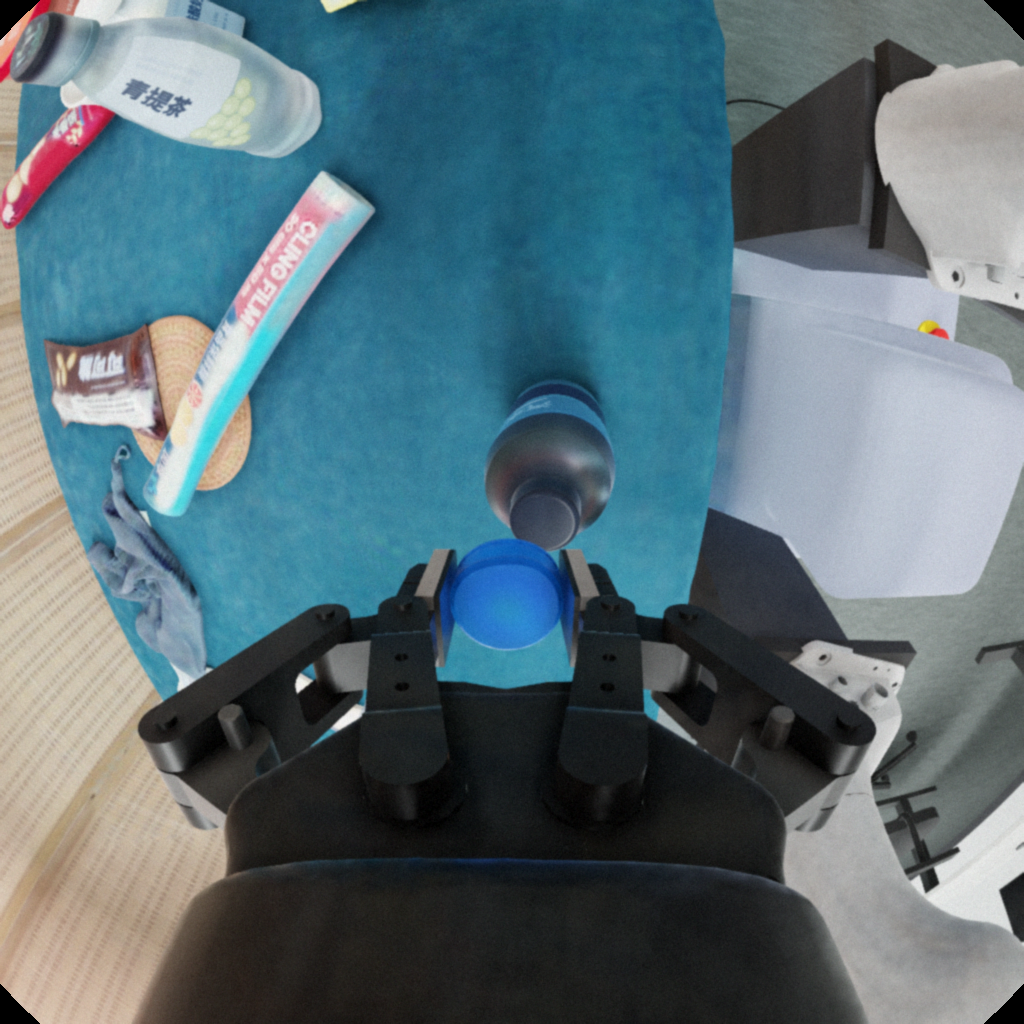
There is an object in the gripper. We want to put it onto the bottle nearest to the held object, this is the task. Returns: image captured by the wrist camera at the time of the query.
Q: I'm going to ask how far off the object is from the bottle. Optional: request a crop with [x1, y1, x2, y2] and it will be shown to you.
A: [430, 430, 650, 650]
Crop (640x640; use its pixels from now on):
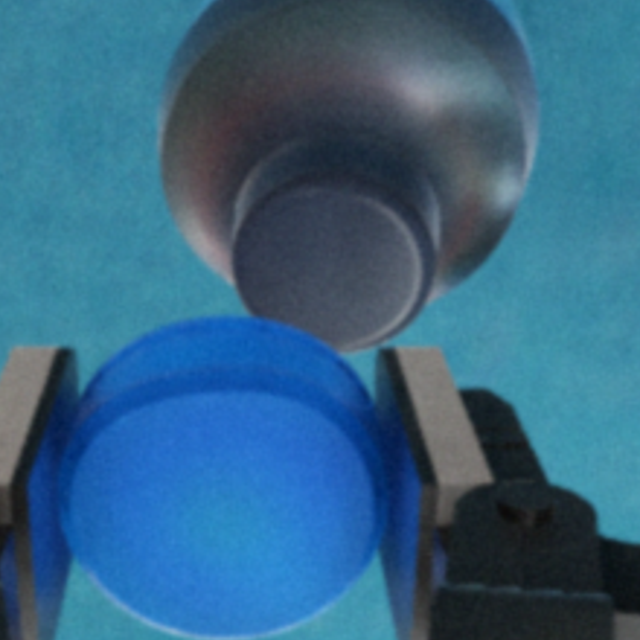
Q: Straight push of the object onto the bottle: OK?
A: No. Swing the object's back end 6° left and 10° away from the camera, pivoting on its leading end. Move the object 9 mm right and 3 mm towards the camera. Then guide it straight on.
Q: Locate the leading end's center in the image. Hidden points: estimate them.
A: [225, 450]
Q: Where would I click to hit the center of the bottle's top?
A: [332, 273]
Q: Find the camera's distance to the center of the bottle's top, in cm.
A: 18.6 cm
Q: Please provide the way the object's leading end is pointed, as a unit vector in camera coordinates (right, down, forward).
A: [-0.01, -0.31, 0.95]
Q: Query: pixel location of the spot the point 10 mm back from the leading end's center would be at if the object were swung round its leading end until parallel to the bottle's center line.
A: [214, 506]
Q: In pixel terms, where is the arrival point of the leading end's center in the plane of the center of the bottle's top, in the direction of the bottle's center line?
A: [259, 280]
